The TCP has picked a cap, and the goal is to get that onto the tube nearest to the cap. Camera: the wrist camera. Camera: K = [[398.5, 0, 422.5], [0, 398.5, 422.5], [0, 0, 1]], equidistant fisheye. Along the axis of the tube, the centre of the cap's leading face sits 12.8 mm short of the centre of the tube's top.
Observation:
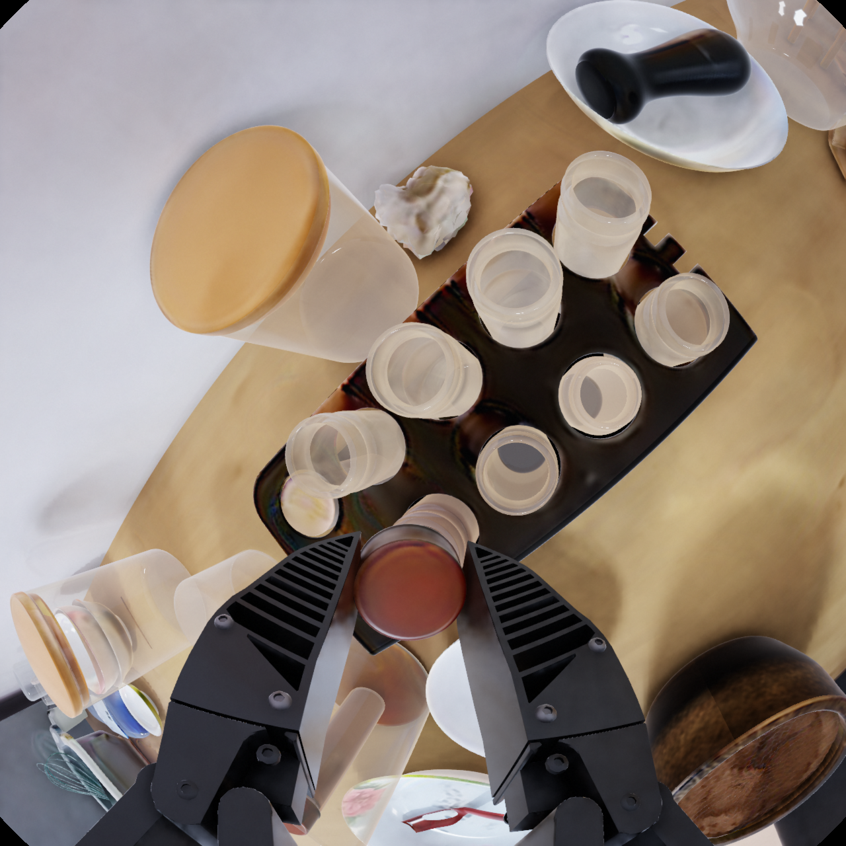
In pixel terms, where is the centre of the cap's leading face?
x=408, y=573

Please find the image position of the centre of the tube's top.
x=419, y=557

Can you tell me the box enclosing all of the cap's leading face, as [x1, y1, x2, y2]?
[355, 523, 460, 619]

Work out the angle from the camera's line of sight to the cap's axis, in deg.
21.1 degrees

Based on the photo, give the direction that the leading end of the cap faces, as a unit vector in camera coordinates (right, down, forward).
[-0.07, 0.01, 1.00]

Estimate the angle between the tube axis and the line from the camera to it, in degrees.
26.6 degrees

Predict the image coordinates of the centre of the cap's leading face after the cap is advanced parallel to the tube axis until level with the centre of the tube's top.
x=420, y=558

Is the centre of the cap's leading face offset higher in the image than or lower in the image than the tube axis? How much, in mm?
lower, 0.4 mm

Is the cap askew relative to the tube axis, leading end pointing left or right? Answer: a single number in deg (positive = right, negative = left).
-19.4
